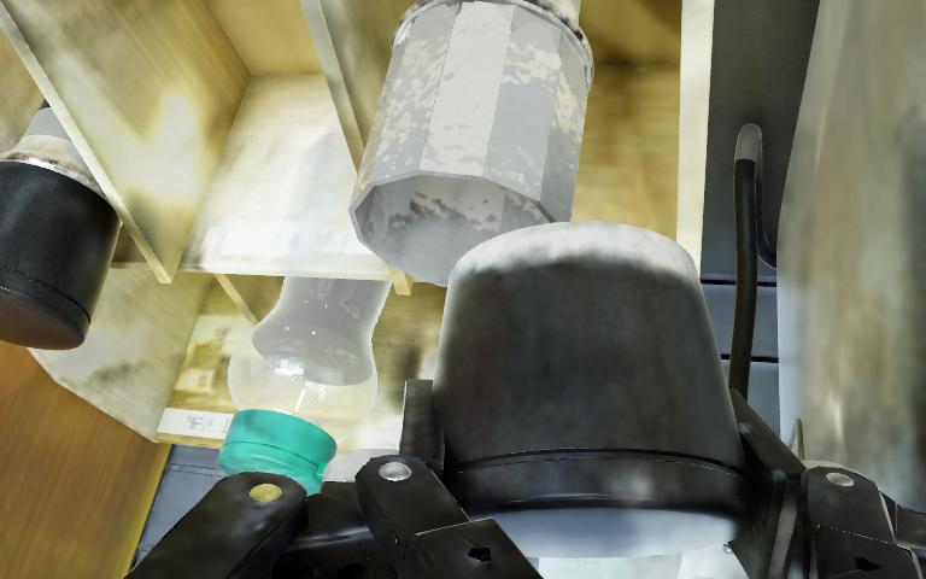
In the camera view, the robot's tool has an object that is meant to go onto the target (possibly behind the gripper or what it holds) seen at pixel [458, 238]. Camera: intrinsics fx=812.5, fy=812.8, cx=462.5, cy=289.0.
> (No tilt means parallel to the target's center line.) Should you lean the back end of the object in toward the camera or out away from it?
toward

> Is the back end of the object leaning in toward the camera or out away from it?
away

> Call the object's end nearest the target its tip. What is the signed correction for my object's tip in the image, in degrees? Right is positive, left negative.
9°

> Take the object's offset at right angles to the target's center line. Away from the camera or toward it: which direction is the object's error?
Toward the camera.

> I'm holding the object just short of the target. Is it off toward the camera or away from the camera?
It's off toward the camera.

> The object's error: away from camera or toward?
Toward the camera.

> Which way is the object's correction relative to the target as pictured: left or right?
Left

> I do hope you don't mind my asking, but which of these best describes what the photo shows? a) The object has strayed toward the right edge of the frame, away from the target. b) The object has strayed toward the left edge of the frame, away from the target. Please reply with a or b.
a

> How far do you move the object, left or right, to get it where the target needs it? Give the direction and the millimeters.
25.2 mm left
